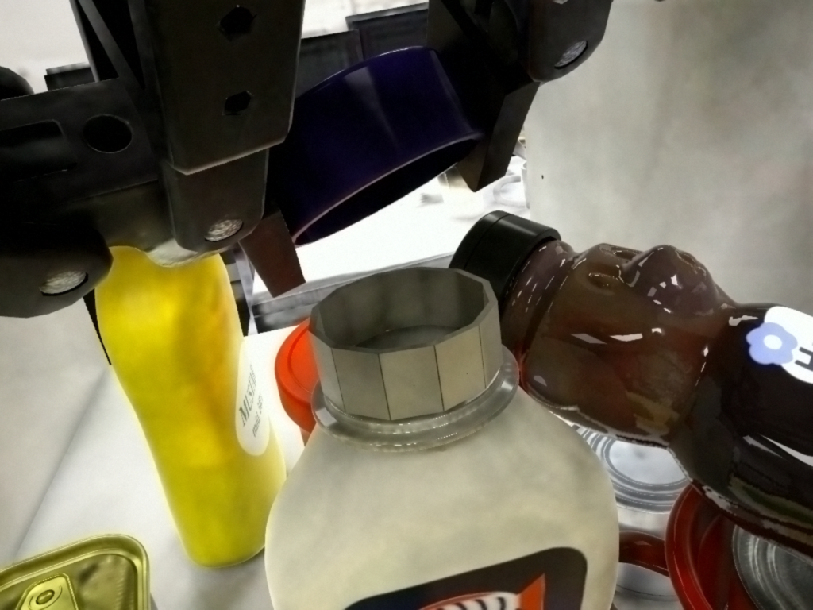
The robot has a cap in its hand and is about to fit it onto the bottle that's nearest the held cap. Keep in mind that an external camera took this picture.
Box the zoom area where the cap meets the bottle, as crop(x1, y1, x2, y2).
crop(230, 0, 610, 380)
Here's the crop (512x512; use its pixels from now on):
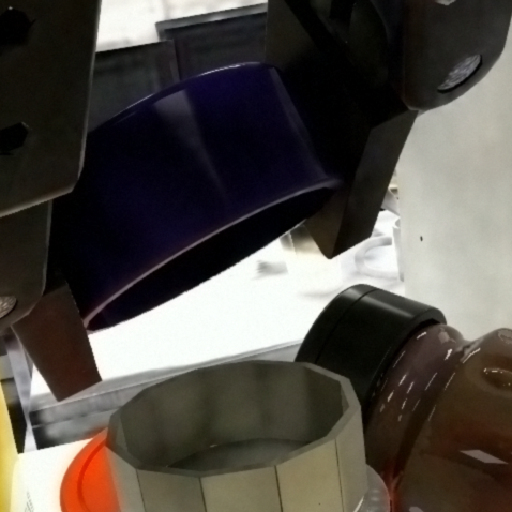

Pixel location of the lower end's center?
(210, 264)

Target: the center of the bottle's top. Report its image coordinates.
(230, 410)

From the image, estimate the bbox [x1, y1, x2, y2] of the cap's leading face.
[72, 183, 347, 338]

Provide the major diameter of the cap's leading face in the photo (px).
313 px

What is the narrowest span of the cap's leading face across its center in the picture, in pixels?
40 px

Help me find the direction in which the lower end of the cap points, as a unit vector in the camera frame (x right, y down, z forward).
[0.48, 0.88, 0.04]

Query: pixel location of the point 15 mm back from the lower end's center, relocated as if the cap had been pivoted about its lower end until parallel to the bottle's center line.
(191, 147)

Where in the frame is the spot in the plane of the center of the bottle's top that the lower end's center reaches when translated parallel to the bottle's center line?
(233, 399)

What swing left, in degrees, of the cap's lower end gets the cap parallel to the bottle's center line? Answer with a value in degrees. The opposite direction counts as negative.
19.1

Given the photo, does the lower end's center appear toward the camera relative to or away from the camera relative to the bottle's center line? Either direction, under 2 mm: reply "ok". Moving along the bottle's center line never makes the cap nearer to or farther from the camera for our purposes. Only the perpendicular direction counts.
Away

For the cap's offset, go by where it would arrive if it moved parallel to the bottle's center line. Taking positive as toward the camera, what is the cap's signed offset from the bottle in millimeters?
-3.5 mm

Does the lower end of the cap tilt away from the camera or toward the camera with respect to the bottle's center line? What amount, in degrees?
Toward, 23.0°

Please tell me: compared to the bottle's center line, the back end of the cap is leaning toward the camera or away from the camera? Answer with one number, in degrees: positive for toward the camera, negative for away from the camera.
-23.0
